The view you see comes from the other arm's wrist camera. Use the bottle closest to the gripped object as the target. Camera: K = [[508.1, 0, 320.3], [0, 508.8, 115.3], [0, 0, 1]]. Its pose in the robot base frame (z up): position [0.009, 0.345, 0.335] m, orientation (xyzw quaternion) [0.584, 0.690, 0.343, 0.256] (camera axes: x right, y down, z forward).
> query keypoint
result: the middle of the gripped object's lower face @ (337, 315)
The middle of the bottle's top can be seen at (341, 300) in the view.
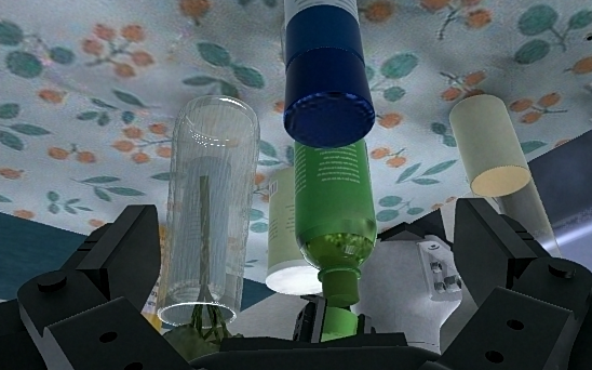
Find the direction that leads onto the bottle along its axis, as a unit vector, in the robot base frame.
[0.00, 0.00, -1.00]
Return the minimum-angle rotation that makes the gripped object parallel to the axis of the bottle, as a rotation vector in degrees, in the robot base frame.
[-13, 0, 0]
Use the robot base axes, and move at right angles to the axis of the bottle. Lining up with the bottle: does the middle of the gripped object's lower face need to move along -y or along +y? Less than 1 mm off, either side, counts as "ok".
+y
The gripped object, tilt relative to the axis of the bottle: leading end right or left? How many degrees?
13.0° right
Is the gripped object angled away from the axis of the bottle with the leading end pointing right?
Yes
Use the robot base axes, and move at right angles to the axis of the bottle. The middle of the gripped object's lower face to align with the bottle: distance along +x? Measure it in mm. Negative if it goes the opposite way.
-6
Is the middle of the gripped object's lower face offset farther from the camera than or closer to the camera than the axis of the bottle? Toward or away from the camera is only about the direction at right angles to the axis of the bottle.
Farther
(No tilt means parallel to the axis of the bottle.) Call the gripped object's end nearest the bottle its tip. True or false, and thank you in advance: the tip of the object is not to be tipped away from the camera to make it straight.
True
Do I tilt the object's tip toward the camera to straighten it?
Yes.
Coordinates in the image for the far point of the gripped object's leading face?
(338, 323)
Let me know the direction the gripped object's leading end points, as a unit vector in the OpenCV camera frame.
[0.18, -0.73, 0.65]
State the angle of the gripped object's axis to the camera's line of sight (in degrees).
69.7
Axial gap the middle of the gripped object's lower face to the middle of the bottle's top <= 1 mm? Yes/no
No
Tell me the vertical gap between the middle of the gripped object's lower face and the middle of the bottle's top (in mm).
8
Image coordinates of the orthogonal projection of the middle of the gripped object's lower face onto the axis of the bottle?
(341, 312)
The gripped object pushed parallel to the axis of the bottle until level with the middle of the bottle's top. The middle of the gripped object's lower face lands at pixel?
(336, 303)
